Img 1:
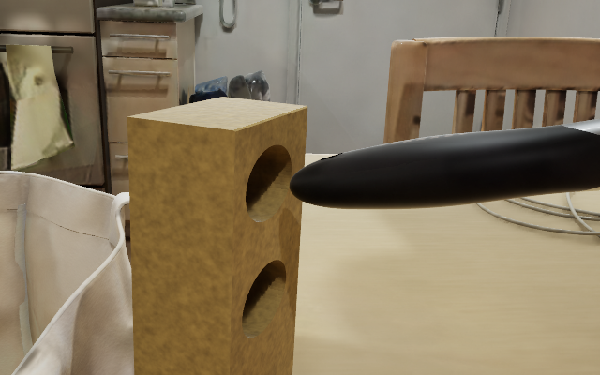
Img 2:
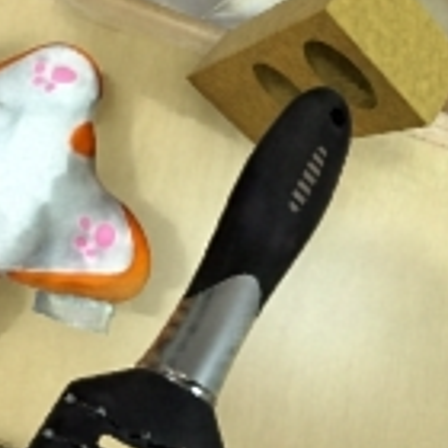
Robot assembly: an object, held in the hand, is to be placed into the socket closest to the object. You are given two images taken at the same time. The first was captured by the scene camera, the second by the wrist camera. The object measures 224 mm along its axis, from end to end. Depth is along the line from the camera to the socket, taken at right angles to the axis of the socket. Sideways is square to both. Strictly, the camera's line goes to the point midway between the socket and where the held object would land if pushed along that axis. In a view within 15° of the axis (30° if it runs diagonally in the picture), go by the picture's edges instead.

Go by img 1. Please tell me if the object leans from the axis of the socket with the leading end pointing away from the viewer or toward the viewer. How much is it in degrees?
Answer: 4 deg away

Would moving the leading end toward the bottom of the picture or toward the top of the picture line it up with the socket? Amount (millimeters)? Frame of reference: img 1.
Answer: 0.2 mm down

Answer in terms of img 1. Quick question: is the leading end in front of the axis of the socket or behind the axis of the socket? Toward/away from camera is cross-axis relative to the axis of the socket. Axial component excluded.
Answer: Behind

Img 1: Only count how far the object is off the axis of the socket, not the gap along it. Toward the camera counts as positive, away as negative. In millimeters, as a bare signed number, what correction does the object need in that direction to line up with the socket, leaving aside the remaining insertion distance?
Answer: 3.7

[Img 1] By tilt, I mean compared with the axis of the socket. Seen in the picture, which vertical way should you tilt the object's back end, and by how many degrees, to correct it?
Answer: Down, 14°
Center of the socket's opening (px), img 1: (270, 183)
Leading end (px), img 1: (291, 185)
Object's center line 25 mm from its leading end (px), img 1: (370, 177)
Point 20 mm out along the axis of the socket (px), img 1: (333, 193)
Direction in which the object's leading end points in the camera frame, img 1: [-0.92, 0.09, 0.38]
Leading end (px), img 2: (337, 94)
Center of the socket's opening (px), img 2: (339, 76)
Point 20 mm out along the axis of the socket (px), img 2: (309, 118)
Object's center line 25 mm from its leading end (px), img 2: (309, 146)
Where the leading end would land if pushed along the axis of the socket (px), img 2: (345, 83)
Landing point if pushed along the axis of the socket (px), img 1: (275, 183)

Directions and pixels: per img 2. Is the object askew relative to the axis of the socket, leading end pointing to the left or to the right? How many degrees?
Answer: 6 deg left
